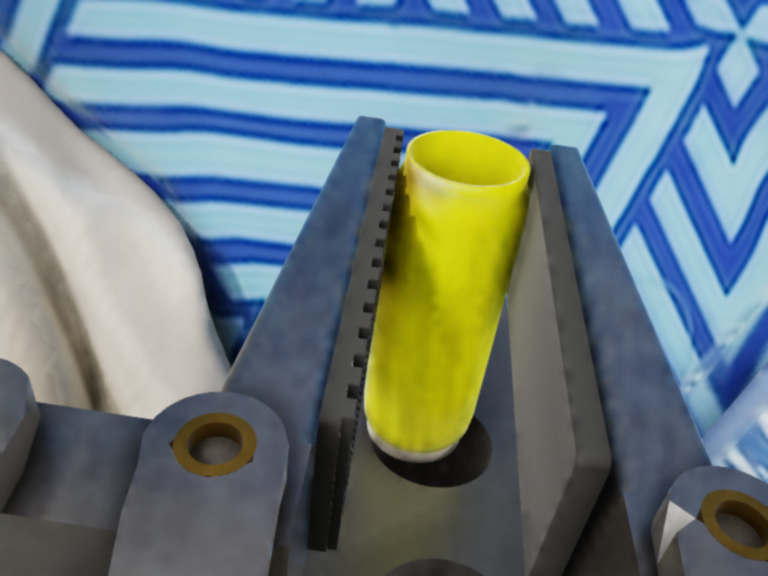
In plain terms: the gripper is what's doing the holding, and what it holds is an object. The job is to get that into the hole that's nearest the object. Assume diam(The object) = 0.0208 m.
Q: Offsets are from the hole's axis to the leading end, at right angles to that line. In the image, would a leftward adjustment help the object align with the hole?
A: No

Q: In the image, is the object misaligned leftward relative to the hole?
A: Yes

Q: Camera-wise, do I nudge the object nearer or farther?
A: nearer

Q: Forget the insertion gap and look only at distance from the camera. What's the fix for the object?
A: Move it toward the camera.

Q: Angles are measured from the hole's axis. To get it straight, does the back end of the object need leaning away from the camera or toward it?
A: Away from the camera
